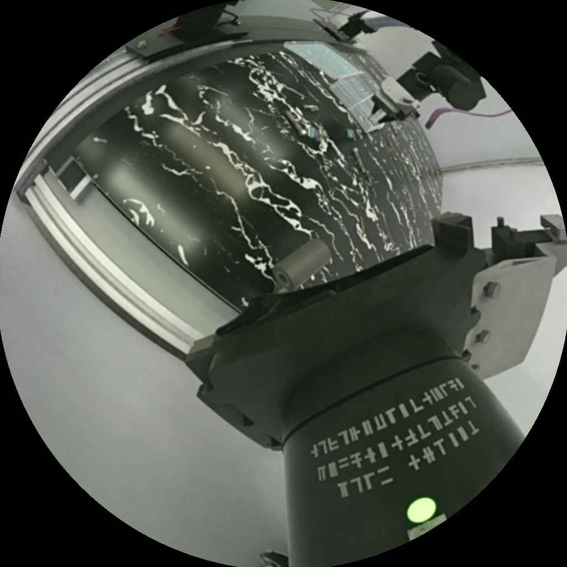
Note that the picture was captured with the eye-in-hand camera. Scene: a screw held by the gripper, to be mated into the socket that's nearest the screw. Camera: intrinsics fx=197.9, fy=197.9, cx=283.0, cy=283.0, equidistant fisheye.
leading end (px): (286, 290)
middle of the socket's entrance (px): (282, 279)
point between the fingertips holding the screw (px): (269, 303)
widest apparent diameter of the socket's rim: 15 px
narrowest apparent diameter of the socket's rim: 6 px
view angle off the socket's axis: 65.8°
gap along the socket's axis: 4 mm
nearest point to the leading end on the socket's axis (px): (278, 282)
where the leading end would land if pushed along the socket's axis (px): (290, 286)

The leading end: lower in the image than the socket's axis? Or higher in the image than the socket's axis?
lower

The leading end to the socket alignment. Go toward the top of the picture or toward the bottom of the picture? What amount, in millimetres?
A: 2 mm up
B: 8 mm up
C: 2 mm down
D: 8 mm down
B

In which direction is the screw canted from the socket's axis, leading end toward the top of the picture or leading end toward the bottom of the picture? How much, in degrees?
Unclear from this view: somewhere between 21.0° up and 13.0° down. A closer look or another angle would help.
